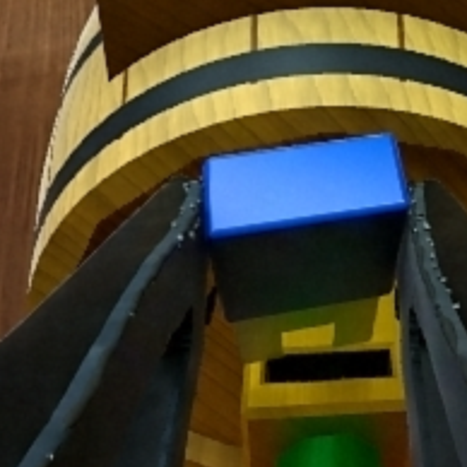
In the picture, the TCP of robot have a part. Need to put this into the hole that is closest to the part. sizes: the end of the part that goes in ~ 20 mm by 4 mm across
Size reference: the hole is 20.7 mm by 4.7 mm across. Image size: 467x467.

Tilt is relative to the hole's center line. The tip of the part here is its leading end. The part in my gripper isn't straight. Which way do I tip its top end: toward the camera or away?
Away from the camera.
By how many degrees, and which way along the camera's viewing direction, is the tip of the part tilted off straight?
17.0° away from the camera
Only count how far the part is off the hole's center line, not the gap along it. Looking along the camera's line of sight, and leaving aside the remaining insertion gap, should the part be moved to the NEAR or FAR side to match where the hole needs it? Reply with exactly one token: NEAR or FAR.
FAR
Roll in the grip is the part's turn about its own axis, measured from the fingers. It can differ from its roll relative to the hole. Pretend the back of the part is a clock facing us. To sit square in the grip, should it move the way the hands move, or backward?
It should move the way the hands move, 9.5°.
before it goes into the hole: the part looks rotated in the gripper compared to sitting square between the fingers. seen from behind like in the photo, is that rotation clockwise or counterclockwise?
counterclockwise
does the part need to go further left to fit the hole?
no
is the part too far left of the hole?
yes
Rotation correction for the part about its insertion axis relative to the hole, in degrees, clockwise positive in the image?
+7.5
